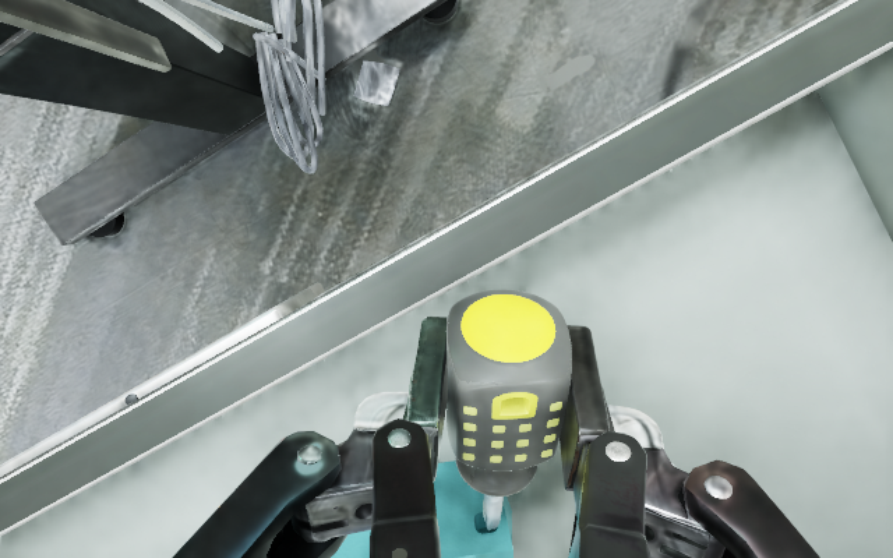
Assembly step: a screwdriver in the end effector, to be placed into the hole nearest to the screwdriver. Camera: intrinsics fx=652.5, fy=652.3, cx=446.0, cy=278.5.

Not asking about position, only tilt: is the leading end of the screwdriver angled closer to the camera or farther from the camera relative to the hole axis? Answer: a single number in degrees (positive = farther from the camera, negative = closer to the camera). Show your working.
Leading end at (490, 526)
50 mm back along its center line: (498, 441)
If it were straight, that would be at (488, 439)
The difference has a component of 2.8 px closer to the camera
At about 3.03 px/mm, that's 2.8 / 3.03 = 0.9 mm
Its tail end leans asin(0.9 / 50) = 1° that way, so its leading end points farther from the camera
Answer: +1
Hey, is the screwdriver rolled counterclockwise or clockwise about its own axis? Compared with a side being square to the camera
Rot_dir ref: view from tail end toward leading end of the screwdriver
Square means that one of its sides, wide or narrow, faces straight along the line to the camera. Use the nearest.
counterclockwise
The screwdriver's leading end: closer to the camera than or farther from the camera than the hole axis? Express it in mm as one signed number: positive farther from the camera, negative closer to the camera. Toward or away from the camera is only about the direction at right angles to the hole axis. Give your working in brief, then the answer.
Leading end at (490, 526), hole at (485, 522)
Gap along the axis ≈ 1.9 mm
Pushed straight in, it lands at (490, 529)
Its miss has a component of 7.2 px closer to the camera
Scale that way ≈ 2.82 px/mm
Offset = 7.2 / 2.82 = 2.6 mm
Answer: -2.6
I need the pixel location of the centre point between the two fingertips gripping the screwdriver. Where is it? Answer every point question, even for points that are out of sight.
(504, 347)
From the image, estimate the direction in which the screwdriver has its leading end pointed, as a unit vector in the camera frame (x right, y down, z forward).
[0.00, 0.73, 0.68]
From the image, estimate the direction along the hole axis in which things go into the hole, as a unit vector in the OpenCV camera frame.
[0.06, 0.75, 0.66]
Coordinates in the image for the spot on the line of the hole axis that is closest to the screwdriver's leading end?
(485, 519)
